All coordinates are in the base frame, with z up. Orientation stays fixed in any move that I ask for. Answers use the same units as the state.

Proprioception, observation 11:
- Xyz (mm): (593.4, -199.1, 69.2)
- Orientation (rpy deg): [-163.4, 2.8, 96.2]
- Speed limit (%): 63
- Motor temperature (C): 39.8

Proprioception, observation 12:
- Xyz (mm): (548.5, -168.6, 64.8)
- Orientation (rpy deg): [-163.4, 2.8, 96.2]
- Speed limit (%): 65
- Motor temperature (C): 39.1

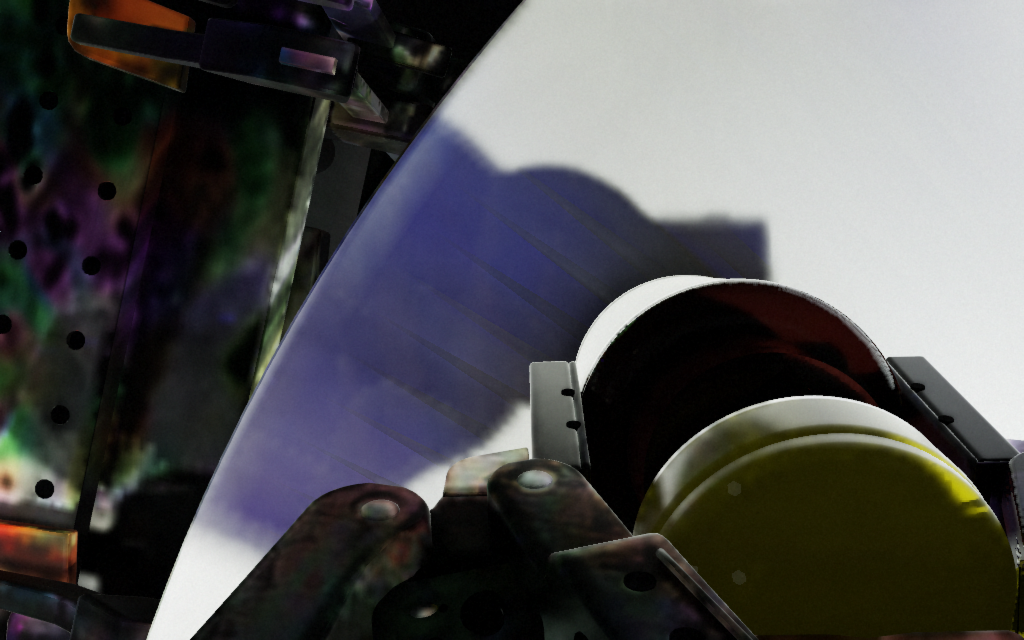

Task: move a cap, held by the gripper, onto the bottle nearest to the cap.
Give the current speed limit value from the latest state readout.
65%
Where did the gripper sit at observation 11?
(593.4, -199.1, 69.2)
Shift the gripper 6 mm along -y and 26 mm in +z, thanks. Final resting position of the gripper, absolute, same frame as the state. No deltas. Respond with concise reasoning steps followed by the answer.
Now at (548.5, -168.6, 64.8)
Move by (0.0, -6.0, 26.0)
x: 548.5 + 0.0 = 548.5
y: -168.6 - 6.0 = -174.6
z: 64.8 + 26.0 = 90.8
=> (548.5, -174.6, 90.8)
